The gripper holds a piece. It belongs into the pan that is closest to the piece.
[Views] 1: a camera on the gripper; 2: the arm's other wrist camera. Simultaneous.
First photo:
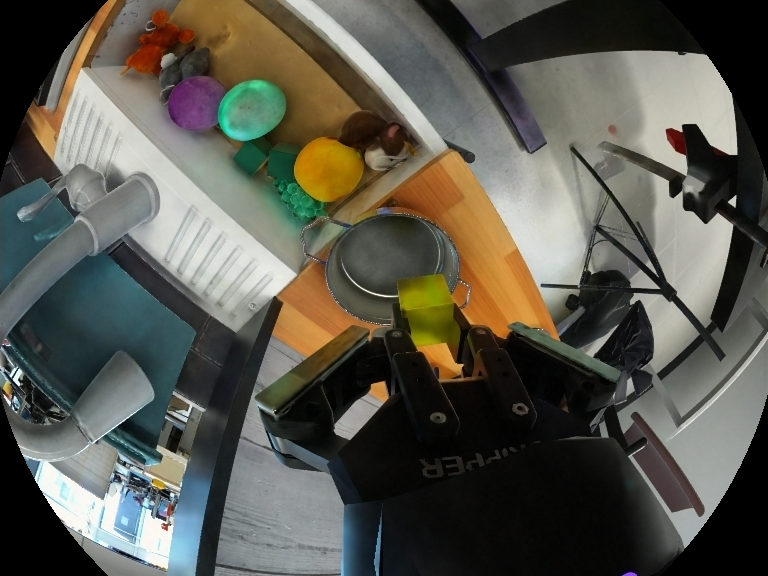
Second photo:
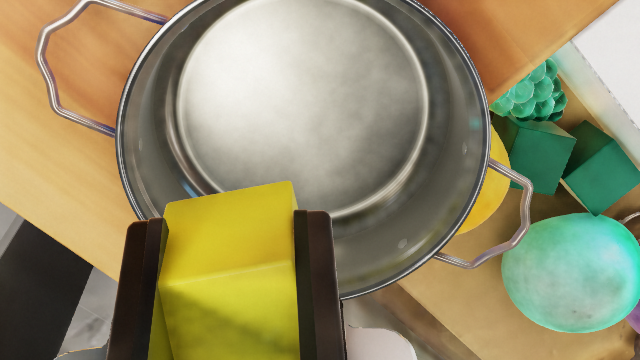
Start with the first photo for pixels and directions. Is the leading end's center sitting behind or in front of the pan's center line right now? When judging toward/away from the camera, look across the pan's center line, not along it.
in front
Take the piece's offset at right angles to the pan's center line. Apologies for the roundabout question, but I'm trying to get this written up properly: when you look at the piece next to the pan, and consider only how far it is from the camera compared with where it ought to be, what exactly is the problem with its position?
It's too close to the camera
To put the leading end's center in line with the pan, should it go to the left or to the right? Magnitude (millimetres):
left, 16 mm
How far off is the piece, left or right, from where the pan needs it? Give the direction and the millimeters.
16 mm right
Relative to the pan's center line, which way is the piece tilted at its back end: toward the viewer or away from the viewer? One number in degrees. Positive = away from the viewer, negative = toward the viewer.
-1
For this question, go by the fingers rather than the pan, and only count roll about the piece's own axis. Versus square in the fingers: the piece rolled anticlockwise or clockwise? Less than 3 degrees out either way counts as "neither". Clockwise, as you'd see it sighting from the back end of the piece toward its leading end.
anticlockwise
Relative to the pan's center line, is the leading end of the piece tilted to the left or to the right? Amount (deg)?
left, 1 degree
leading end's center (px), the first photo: (421, 296)
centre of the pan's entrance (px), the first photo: (393, 277)
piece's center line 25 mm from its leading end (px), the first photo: (427, 323)
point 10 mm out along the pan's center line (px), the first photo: (394, 285)
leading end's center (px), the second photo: (245, 245)
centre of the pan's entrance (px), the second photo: (305, 160)
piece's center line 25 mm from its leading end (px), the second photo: (237, 320)
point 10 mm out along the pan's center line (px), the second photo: (306, 179)
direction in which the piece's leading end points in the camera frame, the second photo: [-0.04, -0.51, 0.86]
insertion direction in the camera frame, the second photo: [-0.05, -0.49, 0.87]
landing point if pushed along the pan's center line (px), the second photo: (251, 182)
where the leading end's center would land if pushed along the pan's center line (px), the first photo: (414, 270)
